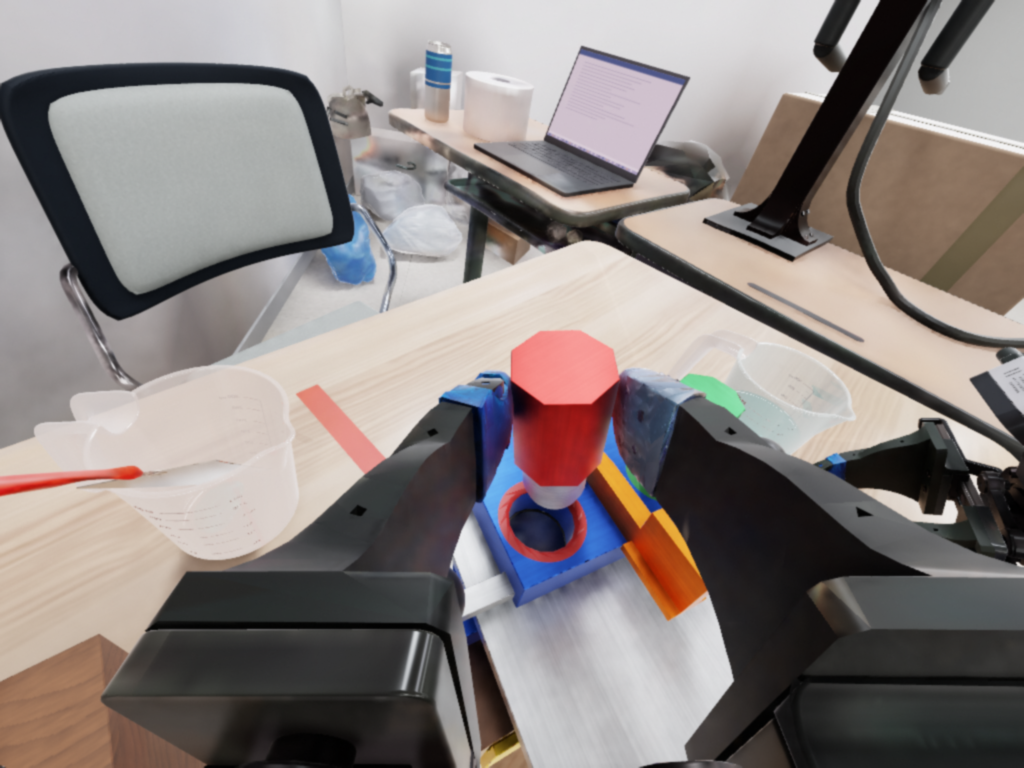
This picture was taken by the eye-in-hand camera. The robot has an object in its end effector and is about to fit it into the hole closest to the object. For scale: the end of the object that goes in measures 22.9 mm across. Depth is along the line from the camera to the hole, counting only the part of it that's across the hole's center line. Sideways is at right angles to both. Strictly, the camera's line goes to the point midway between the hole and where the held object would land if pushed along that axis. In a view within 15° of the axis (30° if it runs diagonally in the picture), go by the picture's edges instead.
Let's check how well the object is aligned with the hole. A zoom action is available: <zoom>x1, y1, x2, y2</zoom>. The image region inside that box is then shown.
<zoom>330, 220, 680, 570</zoom>
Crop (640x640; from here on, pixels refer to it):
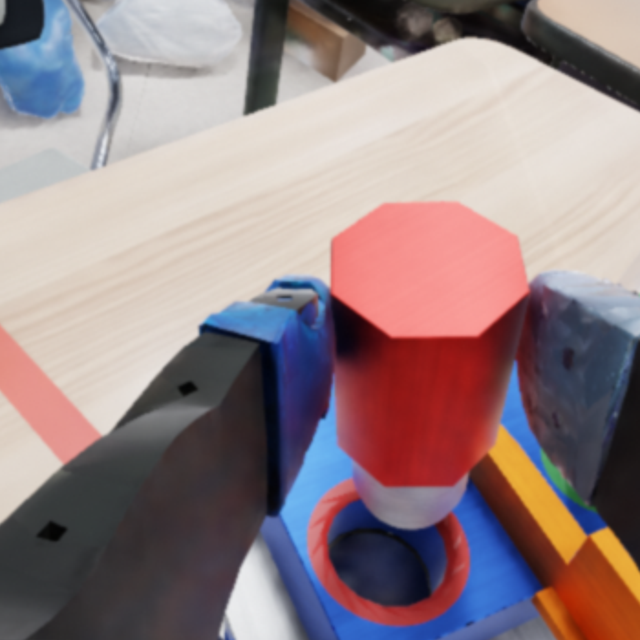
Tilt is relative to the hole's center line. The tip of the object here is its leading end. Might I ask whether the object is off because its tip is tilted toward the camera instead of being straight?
No
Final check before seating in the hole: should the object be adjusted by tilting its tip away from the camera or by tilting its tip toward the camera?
It should be adjusted by tilting its tip 8.4° toward the camera.
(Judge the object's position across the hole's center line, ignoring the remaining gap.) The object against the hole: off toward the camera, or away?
away
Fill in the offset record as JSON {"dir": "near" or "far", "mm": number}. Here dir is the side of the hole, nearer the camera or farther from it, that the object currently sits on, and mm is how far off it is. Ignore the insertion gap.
{"dir": "far", "mm": 11.4}
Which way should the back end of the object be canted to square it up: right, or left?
It should be canted right.
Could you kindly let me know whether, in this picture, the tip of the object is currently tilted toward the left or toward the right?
The tip is tilted toward the right.
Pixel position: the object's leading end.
(408, 483)
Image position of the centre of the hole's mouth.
(389, 544)
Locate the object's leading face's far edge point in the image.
(423, 442)
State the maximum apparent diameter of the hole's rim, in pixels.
132
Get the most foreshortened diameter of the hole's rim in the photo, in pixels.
112
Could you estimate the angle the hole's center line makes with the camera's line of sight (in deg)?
32.4
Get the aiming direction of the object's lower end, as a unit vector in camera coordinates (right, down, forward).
[0.03, 0.68, 0.74]
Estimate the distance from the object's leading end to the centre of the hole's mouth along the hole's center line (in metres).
0.0054
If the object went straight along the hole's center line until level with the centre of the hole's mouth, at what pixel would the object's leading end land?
(402, 498)
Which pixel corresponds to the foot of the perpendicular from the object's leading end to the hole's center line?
(395, 529)
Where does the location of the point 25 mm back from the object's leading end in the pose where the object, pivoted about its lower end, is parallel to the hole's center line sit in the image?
(438, 406)
